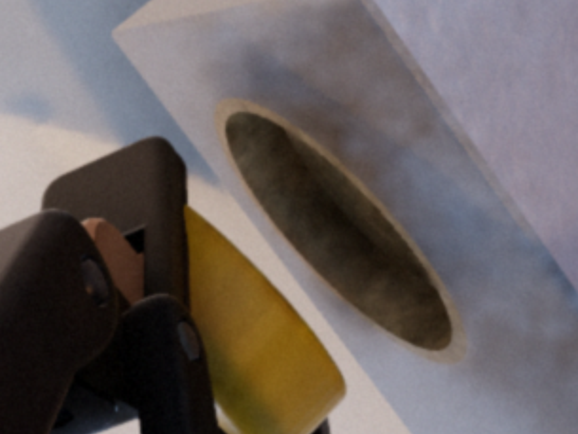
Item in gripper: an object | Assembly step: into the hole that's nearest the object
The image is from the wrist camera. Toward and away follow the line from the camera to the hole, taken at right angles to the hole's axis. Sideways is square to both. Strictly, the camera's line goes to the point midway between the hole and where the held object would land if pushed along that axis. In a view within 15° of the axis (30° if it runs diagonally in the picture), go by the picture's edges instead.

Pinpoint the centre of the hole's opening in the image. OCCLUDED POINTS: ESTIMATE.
(331, 231)
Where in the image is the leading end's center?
(248, 286)
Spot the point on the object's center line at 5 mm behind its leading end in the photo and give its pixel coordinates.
(224, 309)
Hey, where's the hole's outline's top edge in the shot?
(226, 119)
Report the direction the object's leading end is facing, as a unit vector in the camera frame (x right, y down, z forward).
[0.73, -0.64, 0.23]
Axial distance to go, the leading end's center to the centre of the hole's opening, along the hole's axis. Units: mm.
11 mm
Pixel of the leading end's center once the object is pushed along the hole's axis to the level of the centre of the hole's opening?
(299, 238)
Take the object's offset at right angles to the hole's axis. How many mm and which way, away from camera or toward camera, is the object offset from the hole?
15 mm away from the camera.
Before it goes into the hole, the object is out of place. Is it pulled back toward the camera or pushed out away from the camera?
Pushed out
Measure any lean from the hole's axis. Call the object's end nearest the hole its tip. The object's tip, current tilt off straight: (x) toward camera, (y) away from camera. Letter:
x
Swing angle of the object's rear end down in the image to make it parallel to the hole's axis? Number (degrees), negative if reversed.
-1
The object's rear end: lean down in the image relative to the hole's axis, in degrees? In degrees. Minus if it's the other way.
+1
